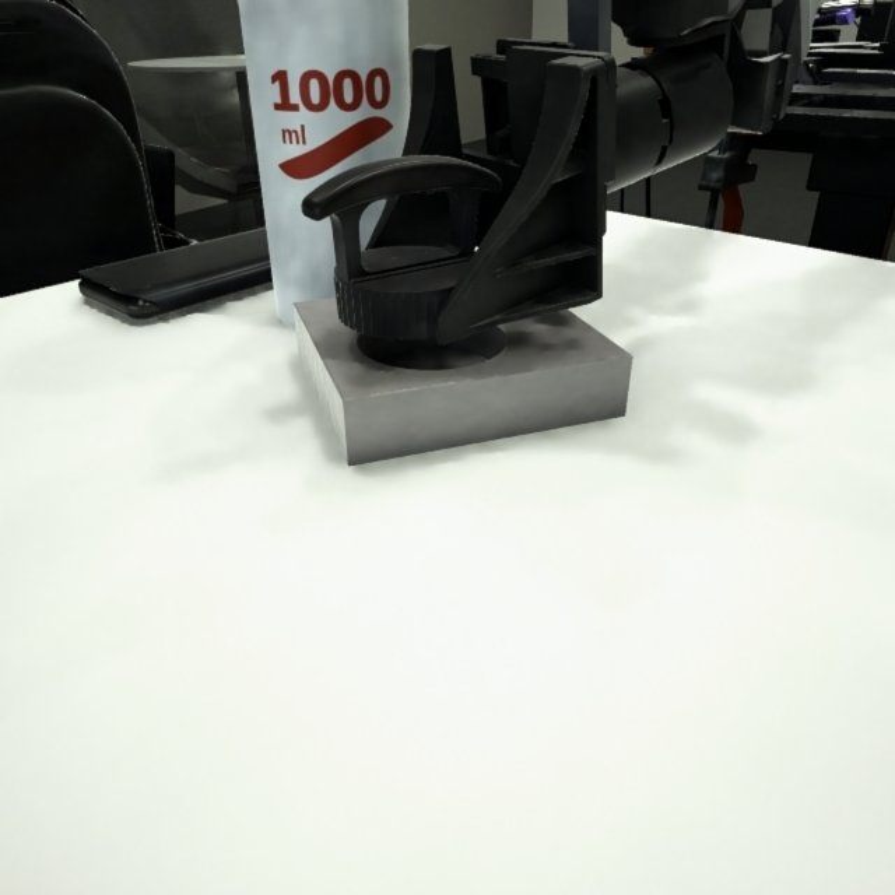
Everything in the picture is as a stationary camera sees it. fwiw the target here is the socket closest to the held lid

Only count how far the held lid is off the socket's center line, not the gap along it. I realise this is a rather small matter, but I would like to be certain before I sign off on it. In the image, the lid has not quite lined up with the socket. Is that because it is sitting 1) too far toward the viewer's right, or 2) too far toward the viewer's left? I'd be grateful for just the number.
2
